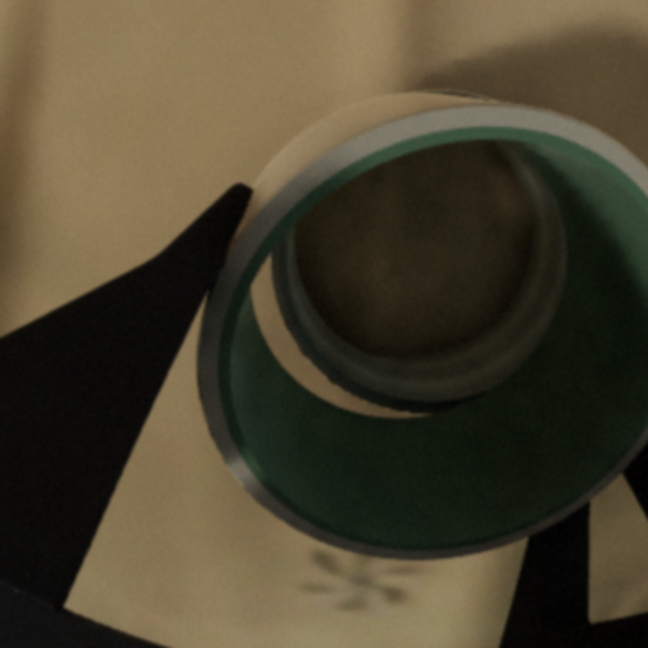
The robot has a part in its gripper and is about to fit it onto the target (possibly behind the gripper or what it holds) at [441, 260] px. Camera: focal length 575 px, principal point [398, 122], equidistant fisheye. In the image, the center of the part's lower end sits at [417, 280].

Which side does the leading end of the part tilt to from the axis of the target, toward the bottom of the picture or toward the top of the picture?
Up
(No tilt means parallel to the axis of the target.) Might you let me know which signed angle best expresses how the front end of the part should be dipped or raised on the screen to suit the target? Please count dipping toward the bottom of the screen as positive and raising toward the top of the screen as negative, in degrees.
+8°
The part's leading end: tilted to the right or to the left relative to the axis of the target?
Left
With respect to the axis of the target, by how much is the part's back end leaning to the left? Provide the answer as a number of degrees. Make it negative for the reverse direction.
-3
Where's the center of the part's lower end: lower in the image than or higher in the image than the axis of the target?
Lower
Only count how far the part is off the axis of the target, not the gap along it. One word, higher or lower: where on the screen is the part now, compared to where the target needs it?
lower
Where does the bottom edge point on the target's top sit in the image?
[439, 415]
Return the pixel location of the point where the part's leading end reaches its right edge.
[584, 267]
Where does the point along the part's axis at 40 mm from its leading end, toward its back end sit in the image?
[466, 360]
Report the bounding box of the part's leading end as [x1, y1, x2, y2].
[228, 92, 584, 433]
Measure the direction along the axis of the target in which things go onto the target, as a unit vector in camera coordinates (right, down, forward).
[-0.12, 0.06, 0.99]
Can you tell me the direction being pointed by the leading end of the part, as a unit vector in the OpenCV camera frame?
[-0.17, -0.08, 0.98]
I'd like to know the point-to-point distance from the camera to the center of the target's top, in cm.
14.4 cm
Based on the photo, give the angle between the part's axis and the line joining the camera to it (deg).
24°
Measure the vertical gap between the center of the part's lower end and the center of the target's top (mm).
8.6 mm
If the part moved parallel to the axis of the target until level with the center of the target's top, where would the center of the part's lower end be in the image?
[411, 273]
